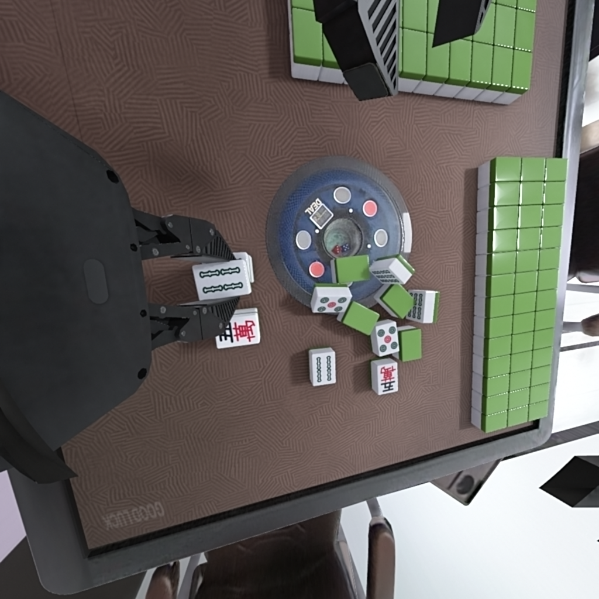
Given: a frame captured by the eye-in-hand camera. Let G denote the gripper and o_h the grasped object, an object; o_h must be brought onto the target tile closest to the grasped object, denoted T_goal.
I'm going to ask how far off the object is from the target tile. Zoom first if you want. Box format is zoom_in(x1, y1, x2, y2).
zoom_in(170, 240, 270, 340)
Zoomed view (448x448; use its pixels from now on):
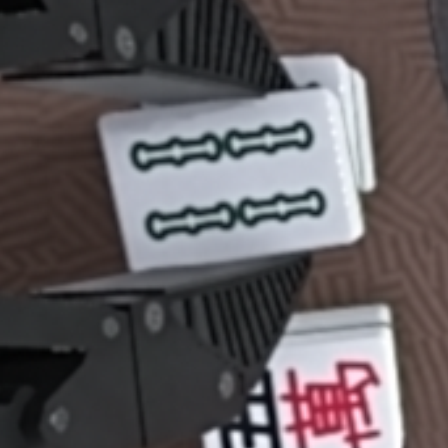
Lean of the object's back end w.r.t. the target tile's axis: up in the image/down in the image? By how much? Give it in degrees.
Down, 0.1 deg
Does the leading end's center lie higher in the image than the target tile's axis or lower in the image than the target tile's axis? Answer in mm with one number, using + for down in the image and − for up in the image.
13.0
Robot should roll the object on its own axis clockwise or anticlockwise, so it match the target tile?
clockwise
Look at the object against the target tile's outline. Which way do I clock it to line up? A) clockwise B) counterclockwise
A
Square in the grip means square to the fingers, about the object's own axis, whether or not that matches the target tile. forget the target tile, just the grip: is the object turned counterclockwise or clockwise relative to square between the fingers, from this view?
counterclockwise
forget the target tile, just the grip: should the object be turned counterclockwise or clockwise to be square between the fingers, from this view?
clockwise
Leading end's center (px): (254, 180)
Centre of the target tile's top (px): (248, 129)
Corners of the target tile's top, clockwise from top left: (134, 60), (342, 53), (354, 193), (151, 206)
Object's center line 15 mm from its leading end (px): (240, 180)
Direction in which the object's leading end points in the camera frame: [-0.17, -0.10, 0.98]
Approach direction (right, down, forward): [-0.17, -0.10, 0.98]
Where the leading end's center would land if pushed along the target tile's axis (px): (257, 180)
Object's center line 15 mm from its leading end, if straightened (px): (240, 180)
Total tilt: 0.2 deg
